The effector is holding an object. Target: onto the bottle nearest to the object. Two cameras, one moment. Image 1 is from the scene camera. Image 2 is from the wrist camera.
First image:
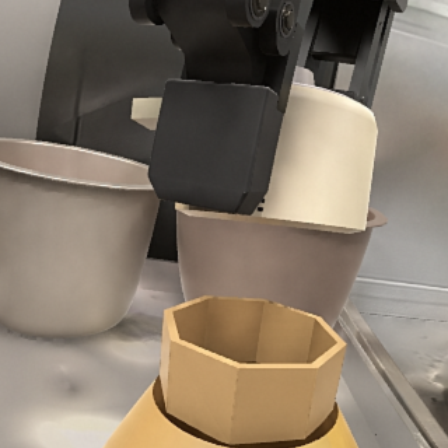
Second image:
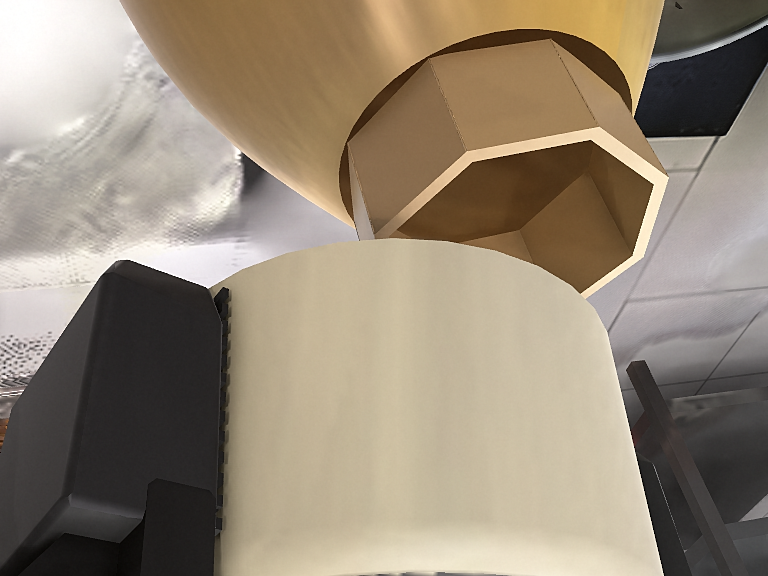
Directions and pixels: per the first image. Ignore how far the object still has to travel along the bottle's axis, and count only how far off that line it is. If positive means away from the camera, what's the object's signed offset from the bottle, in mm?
+17.7 mm
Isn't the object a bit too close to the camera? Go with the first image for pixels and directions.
No
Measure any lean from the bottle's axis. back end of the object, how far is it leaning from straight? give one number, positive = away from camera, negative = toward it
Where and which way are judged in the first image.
+10°
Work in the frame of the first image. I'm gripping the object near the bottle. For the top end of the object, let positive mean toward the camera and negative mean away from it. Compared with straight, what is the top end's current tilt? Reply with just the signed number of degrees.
-10
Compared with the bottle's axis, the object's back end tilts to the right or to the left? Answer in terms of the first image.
Left
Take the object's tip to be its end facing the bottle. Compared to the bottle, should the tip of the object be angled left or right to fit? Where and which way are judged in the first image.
Left.
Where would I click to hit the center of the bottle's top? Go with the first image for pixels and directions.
[253, 327]
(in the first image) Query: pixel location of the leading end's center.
[269, 225]
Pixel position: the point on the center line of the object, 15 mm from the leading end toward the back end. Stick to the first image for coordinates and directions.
[280, 148]
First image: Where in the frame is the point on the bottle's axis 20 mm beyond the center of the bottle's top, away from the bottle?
[272, 209]
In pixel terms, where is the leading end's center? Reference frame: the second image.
[384, 371]
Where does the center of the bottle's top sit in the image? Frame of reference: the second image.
[518, 247]
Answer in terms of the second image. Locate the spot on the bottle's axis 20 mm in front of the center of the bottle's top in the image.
[590, 418]
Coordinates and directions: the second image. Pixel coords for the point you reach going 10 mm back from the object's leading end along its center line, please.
[389, 481]
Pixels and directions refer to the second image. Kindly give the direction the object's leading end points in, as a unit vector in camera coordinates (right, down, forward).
[-0.04, -0.79, 0.62]
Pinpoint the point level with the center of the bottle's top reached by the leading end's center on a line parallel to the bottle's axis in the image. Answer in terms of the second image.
[350, 245]
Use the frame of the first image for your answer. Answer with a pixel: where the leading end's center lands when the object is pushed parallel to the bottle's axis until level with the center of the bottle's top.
[258, 294]
